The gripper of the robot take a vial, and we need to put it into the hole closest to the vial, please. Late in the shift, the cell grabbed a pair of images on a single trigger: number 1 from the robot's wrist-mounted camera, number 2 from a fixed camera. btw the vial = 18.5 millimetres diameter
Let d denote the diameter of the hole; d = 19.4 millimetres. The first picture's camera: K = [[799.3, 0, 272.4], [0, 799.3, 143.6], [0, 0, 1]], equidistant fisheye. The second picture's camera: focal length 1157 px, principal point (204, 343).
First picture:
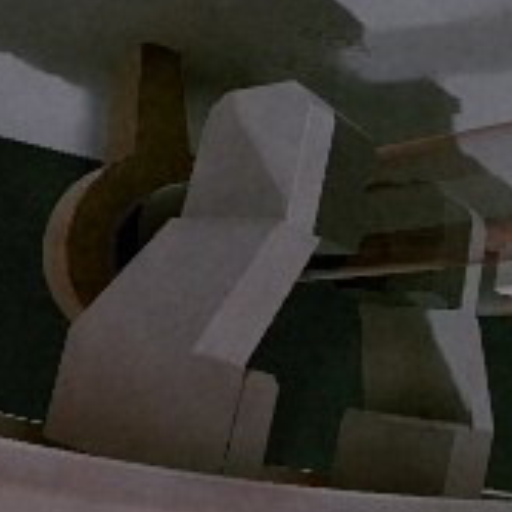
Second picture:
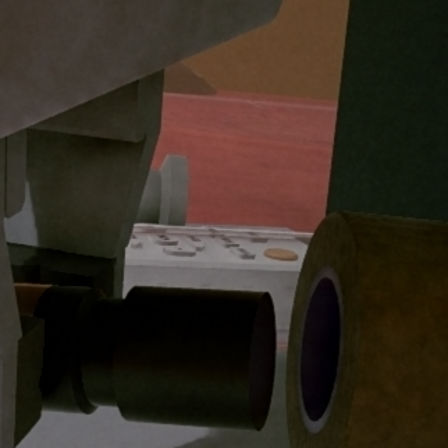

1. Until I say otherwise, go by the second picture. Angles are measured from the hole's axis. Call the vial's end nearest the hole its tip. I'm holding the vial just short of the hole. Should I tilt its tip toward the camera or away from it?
Away from the camera.

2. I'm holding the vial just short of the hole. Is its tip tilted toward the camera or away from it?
Toward the camera.

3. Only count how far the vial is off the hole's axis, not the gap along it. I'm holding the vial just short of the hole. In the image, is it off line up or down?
down

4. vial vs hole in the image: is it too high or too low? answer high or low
low
